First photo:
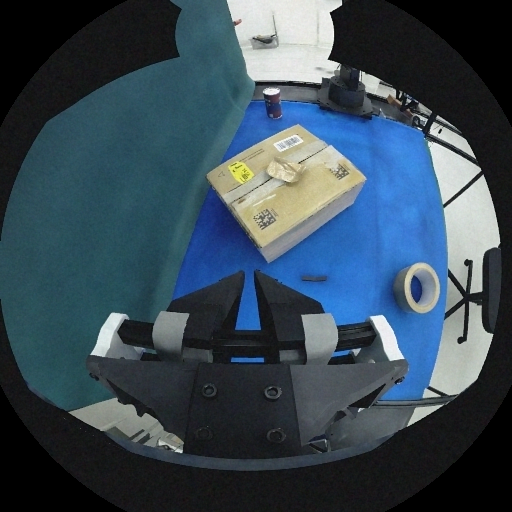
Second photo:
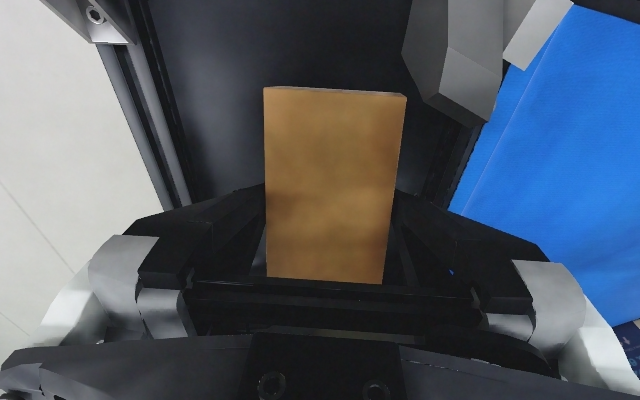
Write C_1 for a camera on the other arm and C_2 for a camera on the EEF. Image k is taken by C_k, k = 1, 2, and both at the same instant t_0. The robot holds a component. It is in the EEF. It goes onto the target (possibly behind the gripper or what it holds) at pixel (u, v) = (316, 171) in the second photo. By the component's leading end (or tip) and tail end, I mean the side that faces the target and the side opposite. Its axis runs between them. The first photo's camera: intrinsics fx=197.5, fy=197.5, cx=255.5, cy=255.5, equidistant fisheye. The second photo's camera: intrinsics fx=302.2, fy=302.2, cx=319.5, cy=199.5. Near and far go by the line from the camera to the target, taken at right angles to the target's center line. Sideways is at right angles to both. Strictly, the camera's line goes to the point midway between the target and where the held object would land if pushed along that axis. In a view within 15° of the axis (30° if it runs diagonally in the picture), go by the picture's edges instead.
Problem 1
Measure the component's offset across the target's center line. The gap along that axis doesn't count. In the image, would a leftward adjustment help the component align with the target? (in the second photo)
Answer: Yes
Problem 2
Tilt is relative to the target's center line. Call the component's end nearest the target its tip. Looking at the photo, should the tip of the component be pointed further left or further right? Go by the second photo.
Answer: It should be pointed further left.
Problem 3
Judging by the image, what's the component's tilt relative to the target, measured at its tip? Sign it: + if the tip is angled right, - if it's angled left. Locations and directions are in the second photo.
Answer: 4°
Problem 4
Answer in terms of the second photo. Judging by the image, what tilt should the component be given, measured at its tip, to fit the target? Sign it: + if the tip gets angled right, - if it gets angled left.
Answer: -4°
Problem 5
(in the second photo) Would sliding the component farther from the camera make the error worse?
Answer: No
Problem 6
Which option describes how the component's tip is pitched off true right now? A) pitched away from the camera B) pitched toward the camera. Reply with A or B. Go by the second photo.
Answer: A
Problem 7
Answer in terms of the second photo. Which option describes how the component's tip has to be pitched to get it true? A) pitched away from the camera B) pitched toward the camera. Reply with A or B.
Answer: B
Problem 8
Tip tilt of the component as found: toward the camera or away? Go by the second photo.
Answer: As found, the tip is tilted 22° away from the camera.
